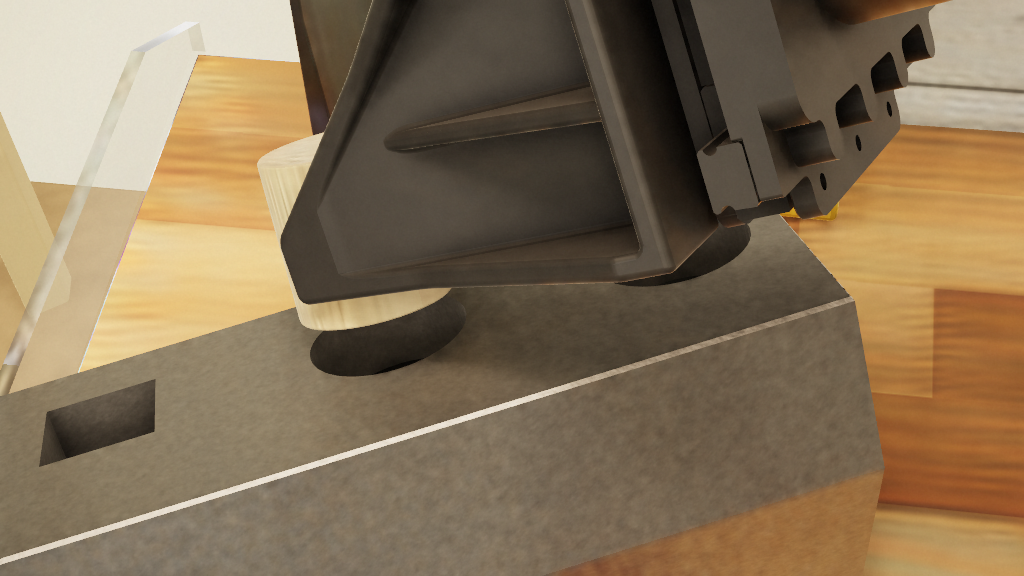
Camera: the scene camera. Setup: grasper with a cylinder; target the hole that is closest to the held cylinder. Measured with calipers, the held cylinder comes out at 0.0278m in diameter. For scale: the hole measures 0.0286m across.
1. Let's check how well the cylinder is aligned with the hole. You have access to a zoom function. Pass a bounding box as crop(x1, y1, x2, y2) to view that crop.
crop(180, 120, 520, 460)
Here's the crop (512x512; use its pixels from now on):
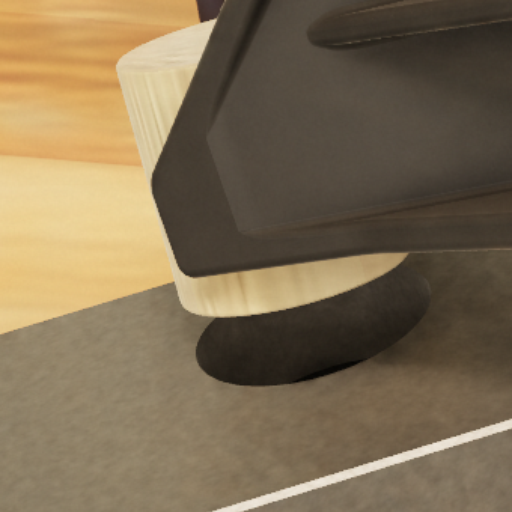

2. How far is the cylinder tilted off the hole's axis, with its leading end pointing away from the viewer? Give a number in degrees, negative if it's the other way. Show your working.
If it were straight, the cylinder would be seen about 65° from end-on
It's seen about 75° from end-on
Its back end leans 75 - 65 = 10° away from the viewer, so its leading end points toward the viewer
Answer: -10

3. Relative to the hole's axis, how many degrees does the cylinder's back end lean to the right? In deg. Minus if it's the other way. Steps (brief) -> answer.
Leading end at (297, 275)
10 mm back along its center line: (276, 194)
If it were straight, that would be at (273, 200)
The difference has a component of 4.0 px to the right
At about 8.67 px/mm, that's 4.0 / 8.67 = 0.5 mm
Its back end leans asin(0.5 / 10) = 3° that way, so its leading end points to the left
Answer: 3

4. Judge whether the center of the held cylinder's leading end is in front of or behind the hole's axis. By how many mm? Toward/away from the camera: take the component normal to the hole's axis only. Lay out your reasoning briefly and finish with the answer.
Leading end at (297, 275), hole at (313, 321)
Gap along the axis ≈ 5.4 mm
Pushed straight in, it lands at (309, 315)
Its miss has a component of 7.1 px away from the viewer
Scale that way ≈ 3.69 px/mm
Offset = 7.1 / 3.69 = 1.9 mm
Answer: 1.9 mm behind

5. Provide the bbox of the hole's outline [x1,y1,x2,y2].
[196, 261, 430, 386]

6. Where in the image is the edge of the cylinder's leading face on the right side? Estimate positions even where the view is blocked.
(411, 244)

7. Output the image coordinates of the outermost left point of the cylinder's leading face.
(181, 306)

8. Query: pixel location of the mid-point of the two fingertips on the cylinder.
(228, 185)

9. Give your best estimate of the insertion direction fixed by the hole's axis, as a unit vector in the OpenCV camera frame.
[0.24, 0.87, 0.43]

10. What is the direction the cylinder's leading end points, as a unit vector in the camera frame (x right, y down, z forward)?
[0.23, 0.94, 0.27]

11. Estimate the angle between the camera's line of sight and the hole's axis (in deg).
64

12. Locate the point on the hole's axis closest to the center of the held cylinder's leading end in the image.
(300, 281)
